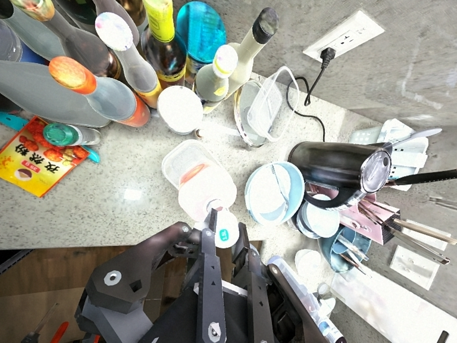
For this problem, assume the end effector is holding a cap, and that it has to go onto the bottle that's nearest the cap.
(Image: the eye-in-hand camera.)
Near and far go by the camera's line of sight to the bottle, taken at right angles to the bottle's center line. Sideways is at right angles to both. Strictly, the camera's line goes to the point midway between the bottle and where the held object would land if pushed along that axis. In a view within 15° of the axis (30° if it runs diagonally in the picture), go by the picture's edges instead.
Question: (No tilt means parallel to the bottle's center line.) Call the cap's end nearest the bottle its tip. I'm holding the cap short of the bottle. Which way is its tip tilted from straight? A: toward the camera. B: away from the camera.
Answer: B

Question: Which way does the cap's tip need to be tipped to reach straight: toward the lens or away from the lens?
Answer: Toward the lens, by 7.7°.

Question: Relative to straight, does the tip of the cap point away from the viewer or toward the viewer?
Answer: away

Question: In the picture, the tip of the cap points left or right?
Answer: right

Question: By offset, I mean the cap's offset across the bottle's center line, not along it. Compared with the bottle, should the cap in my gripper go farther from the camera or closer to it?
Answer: It should go closer to the camera.

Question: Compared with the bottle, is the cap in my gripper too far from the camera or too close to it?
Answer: It's too far from the camera.

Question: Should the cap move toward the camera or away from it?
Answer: toward
